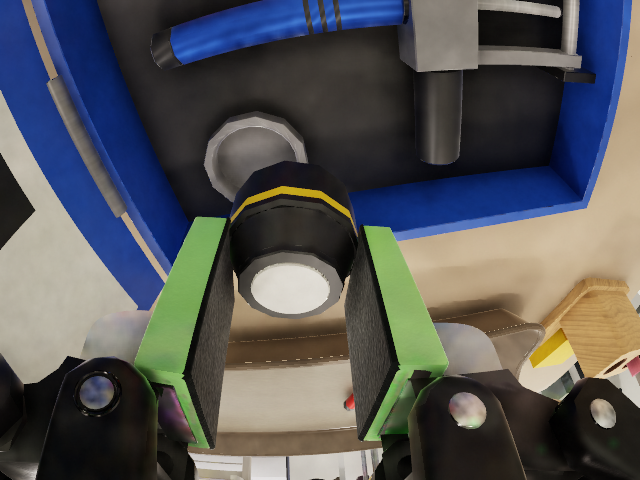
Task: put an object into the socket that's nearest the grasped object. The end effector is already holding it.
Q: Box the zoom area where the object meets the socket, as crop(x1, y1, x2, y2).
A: crop(160, 10, 490, 340)
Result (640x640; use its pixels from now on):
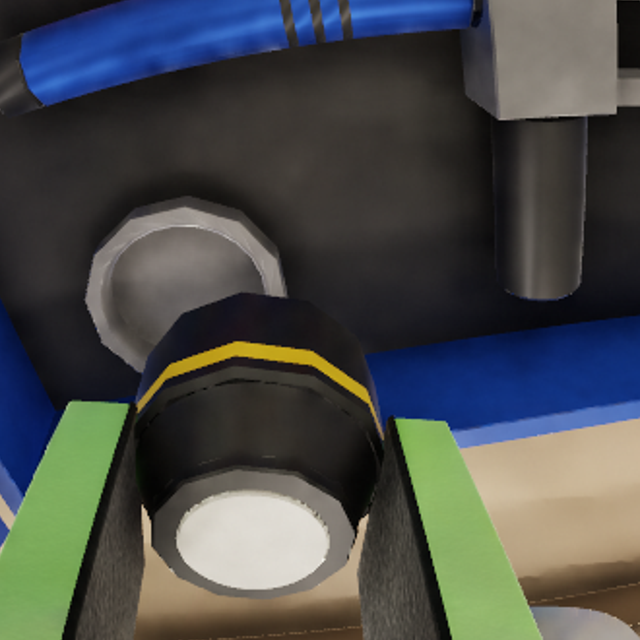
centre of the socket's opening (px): (184, 302)
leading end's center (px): (258, 390)
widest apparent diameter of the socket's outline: 164 px
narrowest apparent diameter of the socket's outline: 142 px
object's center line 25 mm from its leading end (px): (252, 546)
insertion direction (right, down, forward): [-0.06, -0.67, 0.74]
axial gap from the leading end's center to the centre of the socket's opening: 42.8 mm
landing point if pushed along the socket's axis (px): (260, 247)

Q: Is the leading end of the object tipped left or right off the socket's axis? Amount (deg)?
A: right, 1°

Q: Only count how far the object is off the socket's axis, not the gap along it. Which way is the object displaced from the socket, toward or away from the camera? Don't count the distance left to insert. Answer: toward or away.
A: toward
